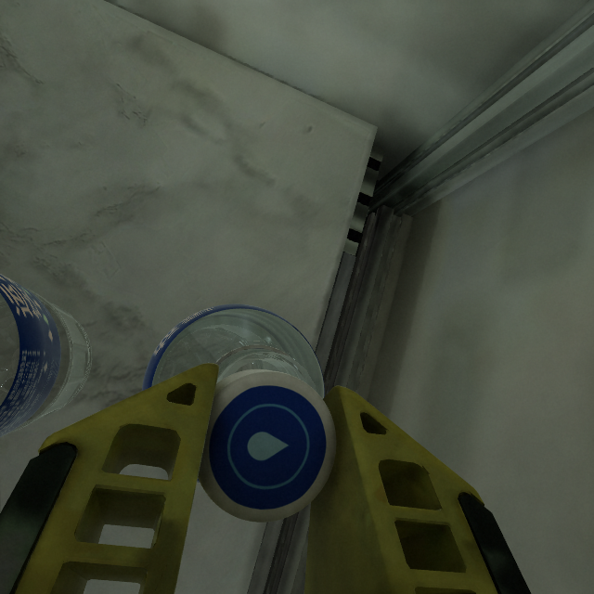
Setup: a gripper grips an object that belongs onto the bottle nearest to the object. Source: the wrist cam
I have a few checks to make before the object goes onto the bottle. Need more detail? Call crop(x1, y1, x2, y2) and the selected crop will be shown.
crop(120, 240, 460, 580)
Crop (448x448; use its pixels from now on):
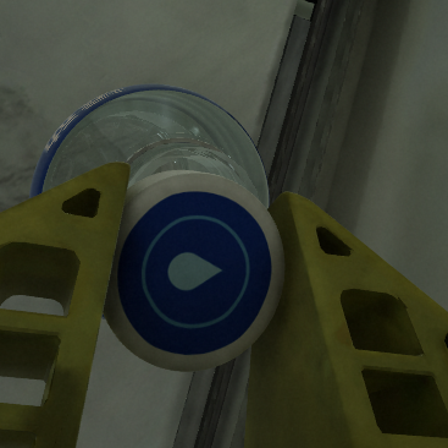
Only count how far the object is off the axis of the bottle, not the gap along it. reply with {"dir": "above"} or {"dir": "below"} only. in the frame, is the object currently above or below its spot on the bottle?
{"dir": "below"}
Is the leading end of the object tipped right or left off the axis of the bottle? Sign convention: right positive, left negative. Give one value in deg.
1
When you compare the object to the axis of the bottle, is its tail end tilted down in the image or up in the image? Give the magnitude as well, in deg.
0°
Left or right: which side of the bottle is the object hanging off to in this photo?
left
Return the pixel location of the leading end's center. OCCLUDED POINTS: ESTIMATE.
[179, 257]
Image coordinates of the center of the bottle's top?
[195, 217]
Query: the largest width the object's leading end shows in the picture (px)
180 px
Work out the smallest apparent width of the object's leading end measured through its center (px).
167 px
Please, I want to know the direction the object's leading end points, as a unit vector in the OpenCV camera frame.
[-0.26, 0.14, 0.95]
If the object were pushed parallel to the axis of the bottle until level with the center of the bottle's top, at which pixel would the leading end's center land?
[177, 255]
